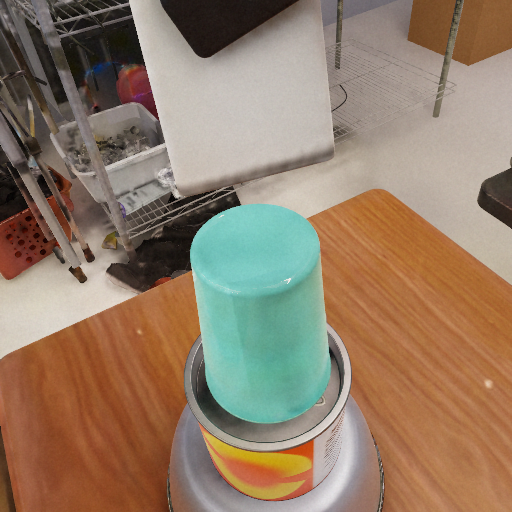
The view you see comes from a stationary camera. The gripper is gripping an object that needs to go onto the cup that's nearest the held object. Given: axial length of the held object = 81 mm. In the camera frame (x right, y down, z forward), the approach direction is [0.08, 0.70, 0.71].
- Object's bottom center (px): [243, 138]
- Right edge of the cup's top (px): [318, 235]
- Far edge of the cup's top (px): [249, 201]
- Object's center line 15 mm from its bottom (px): [232, 78]
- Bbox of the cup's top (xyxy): [190, 201, 319, 292]
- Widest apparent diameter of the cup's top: 129 px
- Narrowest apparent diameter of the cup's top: 89 px
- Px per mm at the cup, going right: 3.4
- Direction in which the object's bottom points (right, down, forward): [0.14, 0.68, 0.72]
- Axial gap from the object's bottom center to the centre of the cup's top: 35 mm
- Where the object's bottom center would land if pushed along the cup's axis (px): [254, 242]
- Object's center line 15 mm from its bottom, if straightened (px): [236, 78]
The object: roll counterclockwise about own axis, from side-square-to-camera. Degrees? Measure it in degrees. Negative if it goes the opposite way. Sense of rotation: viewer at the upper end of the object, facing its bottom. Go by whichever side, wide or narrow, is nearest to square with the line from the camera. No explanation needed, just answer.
6.3
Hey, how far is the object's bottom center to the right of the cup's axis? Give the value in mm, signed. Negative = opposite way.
0
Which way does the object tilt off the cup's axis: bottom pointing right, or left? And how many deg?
Right, 3.5 degrees
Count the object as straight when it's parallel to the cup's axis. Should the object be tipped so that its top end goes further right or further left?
right
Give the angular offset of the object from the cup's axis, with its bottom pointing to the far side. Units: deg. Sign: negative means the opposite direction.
0.5
